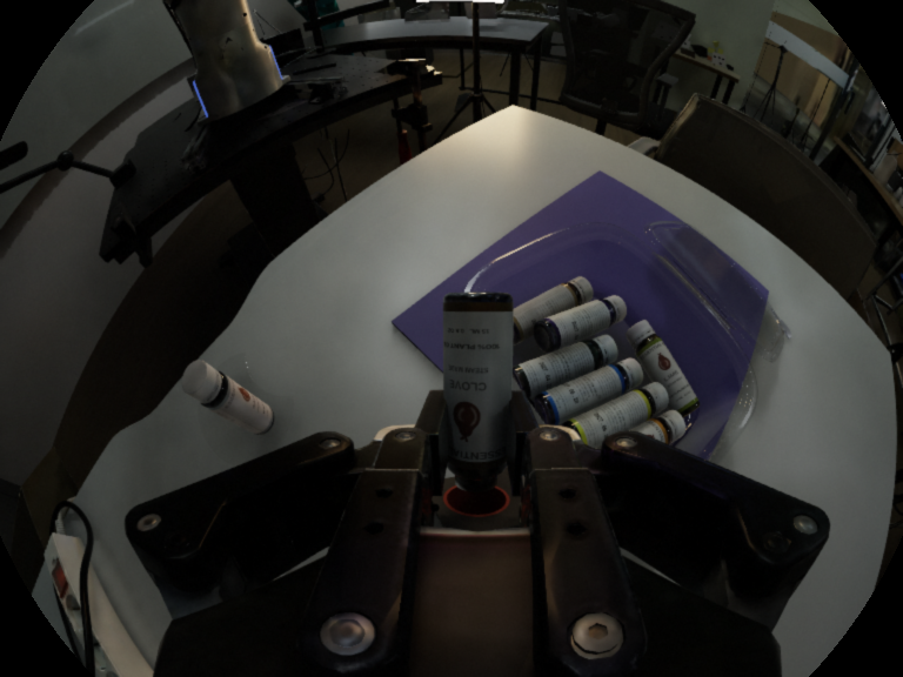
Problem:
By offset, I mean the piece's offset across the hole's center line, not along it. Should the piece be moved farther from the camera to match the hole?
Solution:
Yes
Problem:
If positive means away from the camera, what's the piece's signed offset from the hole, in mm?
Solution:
-7.4 mm
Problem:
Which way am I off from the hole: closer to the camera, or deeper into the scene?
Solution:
Closer to the camera.
